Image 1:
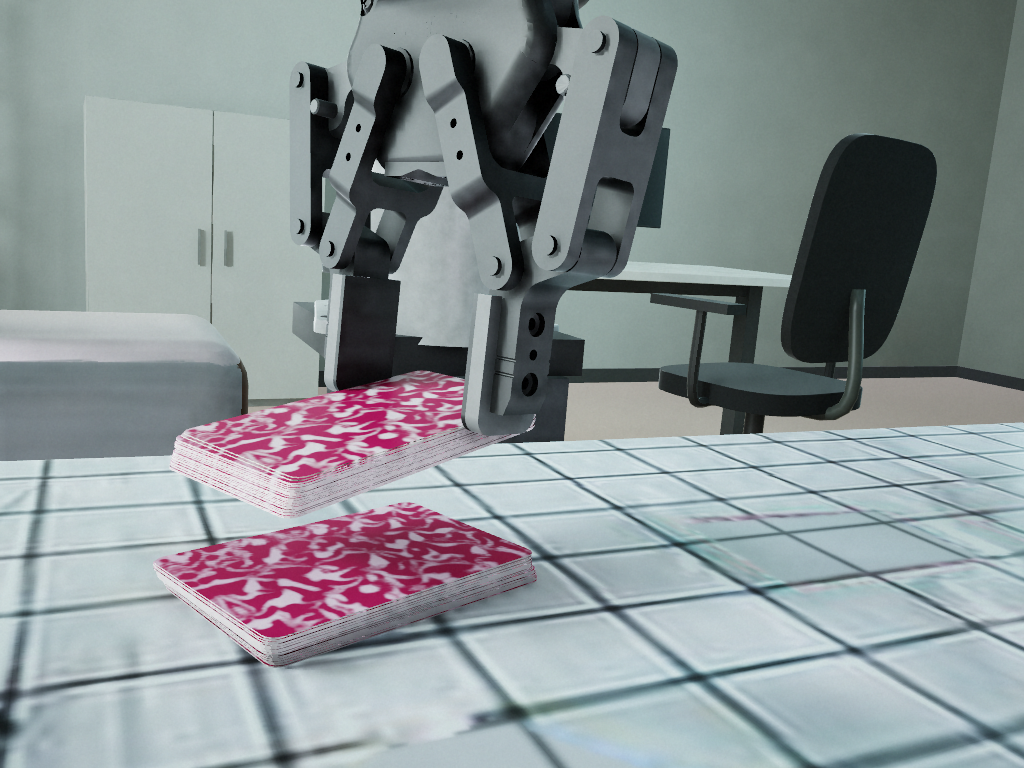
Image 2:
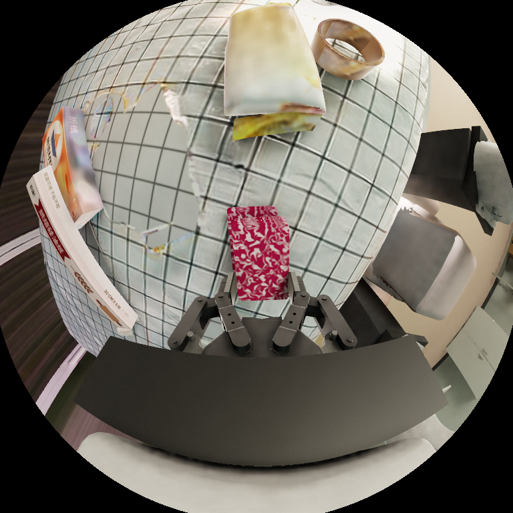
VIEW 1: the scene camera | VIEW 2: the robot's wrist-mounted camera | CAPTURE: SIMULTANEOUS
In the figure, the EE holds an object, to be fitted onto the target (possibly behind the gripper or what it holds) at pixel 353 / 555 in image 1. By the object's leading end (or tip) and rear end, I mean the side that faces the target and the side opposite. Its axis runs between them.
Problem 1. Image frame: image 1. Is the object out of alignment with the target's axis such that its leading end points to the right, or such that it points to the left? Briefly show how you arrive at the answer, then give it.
Leading end at (361, 445)
10 mm back along its center line: (358, 411)
If it were straight, that would be at (362, 411)
The difference has a component of 4.0 px to the left
At about 3.62 px/mm, that's 4.0 / 3.62 = 1.1 mm
Its rear end leans asin(1.1 / 10) = 6° that way, so its leading end points to the right
So: Right
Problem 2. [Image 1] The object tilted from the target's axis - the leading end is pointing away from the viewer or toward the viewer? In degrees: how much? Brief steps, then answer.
If it were straight, the object would be seen about 75° from end-on
It's seen about 72° from end-on
Its rear end leans 75 - 72 = 3° toward the viewer, so its leading end points away from the viewer
So: Away, 3 degrees
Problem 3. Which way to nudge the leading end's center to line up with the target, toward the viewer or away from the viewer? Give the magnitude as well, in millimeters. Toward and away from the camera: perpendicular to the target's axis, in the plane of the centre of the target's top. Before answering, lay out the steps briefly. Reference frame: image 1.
Image 1: leading end at (361, 445), target at (353, 555)
Image 2: leading end at (260, 257), target at (253, 242)
Let g be the gap along the axis, d the offset away from image 1's camera, and s the offset to the right in image 1
s ≈ 0.8 mm
In image 1 it looks 30.5 mm out along the axis: 0.93 g + 0.37 d = 30.5
In image 2 it looks 10.9 mm across the axis (right is positive): 0.9 d - 0.43 s = 10.9
Solving: g = 27.8 mm, d = 12.5 mm
So: Toward, 12.5 mm
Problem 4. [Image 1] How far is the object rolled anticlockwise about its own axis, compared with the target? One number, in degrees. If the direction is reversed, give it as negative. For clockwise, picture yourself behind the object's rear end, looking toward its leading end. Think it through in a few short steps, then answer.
Across its leading end, its midline runs from (220, 491) to (470, 410)
Matched to the target, that would run from (218, 490) to (472, 410)
So it's rolled about 1° anticlockwise
So: 1
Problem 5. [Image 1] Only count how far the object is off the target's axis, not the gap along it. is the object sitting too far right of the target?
yes
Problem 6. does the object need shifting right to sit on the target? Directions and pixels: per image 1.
no
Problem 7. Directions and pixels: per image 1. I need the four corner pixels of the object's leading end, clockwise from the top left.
(163, 466), (409, 395), (540, 426), (288, 521)
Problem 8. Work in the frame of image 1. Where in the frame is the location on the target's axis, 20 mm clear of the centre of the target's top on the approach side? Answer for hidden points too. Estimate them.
(356, 485)
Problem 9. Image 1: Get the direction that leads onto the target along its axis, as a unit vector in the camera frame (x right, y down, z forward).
[-0.07, 0.98, 0.18]
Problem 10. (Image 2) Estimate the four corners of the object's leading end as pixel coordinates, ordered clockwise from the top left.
(230, 219), (285, 215), (287, 291), (238, 294)
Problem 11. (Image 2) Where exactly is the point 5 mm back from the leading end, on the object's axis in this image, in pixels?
(260, 258)
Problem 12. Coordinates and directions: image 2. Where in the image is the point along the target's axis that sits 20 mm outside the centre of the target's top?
(252, 248)
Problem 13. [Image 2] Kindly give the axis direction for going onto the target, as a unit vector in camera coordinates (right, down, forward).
[0.04, -0.40, 0.92]
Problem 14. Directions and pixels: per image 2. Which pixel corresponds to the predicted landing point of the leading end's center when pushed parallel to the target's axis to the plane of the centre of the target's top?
(261, 248)
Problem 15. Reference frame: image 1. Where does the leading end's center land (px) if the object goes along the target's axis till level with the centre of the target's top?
(357, 539)
